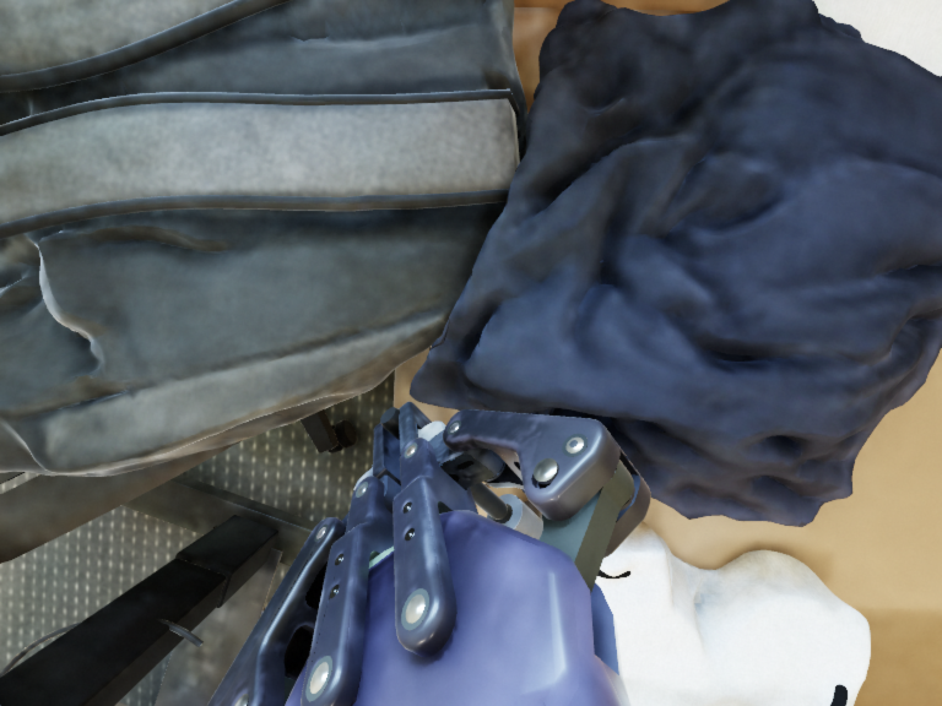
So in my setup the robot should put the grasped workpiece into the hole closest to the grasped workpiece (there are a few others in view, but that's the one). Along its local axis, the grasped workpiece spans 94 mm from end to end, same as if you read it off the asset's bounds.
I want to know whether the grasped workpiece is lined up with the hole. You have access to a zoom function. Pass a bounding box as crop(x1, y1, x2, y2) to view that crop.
crop(430, 460, 560, 590)
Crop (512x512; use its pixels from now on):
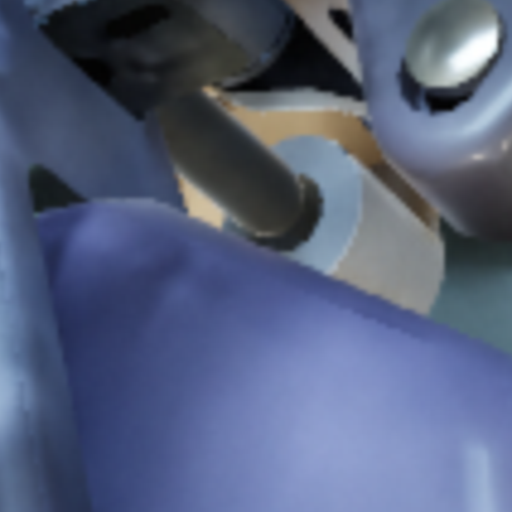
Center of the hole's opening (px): [288, 212]
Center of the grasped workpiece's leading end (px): [277, 206]
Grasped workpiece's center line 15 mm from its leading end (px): [220, 156]
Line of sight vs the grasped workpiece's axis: 42 degrees
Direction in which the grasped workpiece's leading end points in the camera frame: [0.58, 0.67, 0.47]
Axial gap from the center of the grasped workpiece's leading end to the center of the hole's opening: 5.4 mm
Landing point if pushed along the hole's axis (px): [297, 224]

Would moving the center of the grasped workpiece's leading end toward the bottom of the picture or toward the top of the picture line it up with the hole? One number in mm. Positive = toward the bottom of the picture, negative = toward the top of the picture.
-0.4

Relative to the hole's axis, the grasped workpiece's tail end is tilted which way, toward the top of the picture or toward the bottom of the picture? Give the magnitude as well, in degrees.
Down, 1 degree

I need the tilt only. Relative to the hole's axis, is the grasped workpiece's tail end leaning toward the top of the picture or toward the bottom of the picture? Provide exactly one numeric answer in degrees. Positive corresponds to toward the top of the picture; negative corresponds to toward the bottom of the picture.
-1
